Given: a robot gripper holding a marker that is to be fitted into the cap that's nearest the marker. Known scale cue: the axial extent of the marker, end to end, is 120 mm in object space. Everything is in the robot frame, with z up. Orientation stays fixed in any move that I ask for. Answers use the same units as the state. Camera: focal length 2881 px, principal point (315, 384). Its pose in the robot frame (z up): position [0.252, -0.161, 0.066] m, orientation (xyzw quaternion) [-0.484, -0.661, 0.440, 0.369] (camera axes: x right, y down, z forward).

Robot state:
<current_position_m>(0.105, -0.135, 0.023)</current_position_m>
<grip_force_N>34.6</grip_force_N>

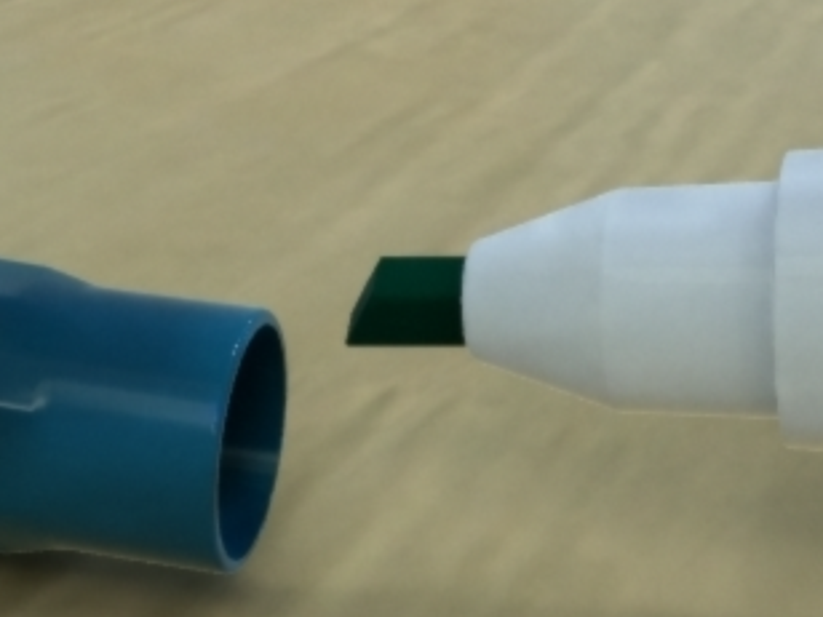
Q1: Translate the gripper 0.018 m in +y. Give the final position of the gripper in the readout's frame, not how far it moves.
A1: (0.105, -0.117, 0.023)

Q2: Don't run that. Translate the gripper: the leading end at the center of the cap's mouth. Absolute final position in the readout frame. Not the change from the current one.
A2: (0.111, -0.138, 0.017)
